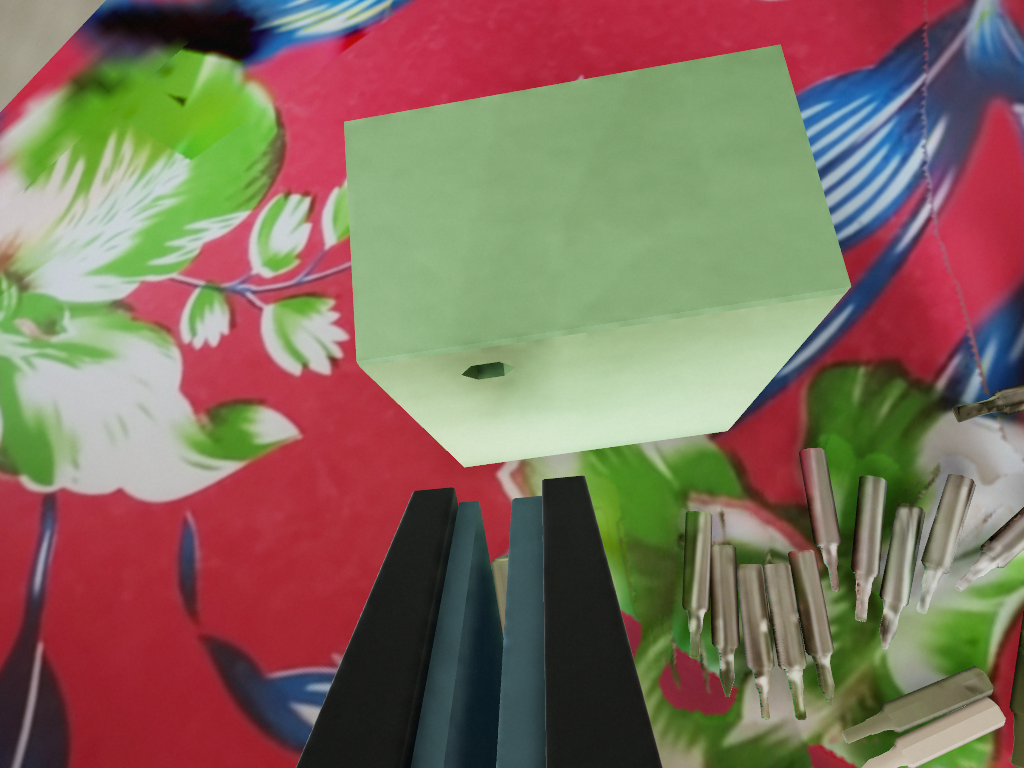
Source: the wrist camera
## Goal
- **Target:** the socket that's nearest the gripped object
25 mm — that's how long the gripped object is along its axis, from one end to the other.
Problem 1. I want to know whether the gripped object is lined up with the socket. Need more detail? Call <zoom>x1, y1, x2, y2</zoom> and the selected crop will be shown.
<zoom>310, 300, 650, 640</zoom>
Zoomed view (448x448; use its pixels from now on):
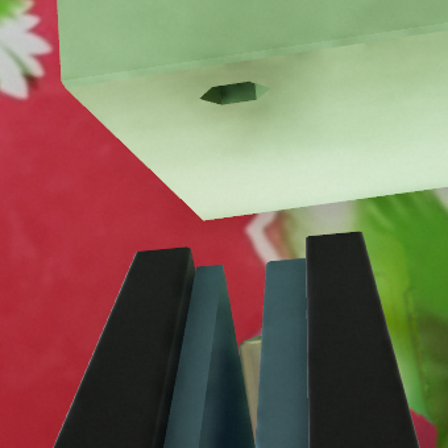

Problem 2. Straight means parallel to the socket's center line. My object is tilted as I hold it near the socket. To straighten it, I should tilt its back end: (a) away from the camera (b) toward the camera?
b
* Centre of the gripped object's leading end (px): x=265, y=338

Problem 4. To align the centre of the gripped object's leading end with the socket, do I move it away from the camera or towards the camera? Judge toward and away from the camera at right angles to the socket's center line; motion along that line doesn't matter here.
Towards

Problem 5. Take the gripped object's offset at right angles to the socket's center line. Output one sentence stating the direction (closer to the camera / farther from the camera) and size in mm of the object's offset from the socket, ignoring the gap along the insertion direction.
The object is 4.4 mm farther from the camera.
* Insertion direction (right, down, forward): [-0.12, -0.95, 0.30]
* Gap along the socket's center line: 20.9 mm
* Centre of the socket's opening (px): x=235, y=93
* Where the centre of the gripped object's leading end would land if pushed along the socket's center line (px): x=238, y=108
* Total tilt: 14 deg
